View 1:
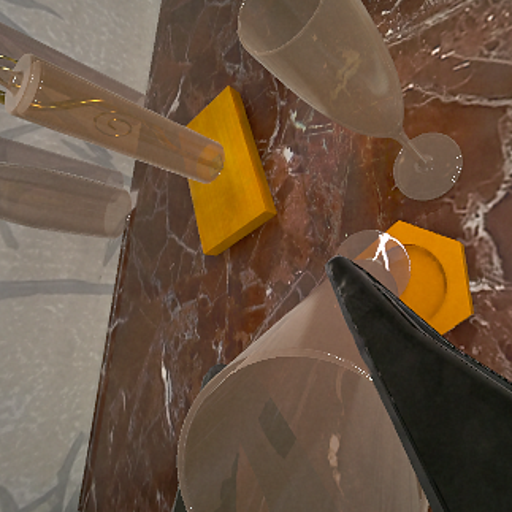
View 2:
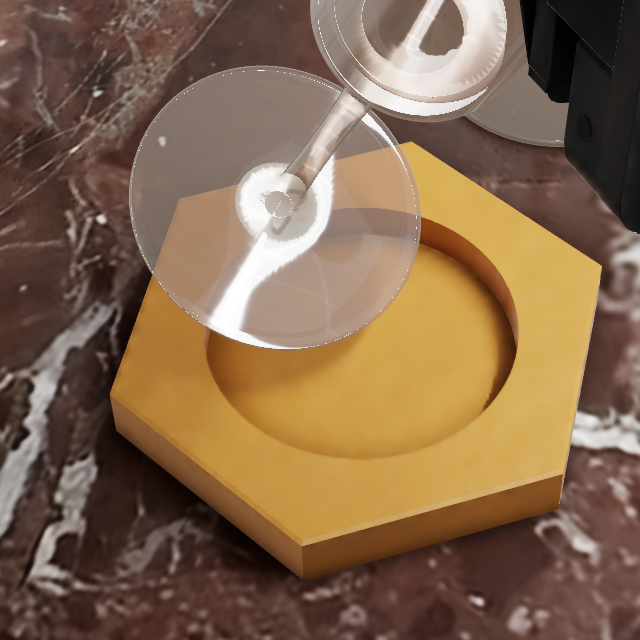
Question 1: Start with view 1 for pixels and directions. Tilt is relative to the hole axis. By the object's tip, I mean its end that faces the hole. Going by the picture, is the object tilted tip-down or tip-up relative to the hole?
tip-up
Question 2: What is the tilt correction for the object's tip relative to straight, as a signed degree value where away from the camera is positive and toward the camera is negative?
-25°
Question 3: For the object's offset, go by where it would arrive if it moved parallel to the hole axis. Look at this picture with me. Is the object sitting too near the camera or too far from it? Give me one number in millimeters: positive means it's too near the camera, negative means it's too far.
-26.8 mm
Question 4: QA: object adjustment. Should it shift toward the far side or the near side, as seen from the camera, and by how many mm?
Near side, 26.8 mm
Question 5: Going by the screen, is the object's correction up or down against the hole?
The correction is down on the screen.
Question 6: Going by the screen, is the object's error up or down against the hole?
The error is up on the screen.
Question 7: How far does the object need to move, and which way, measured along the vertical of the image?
9.7 mm toward the bottom
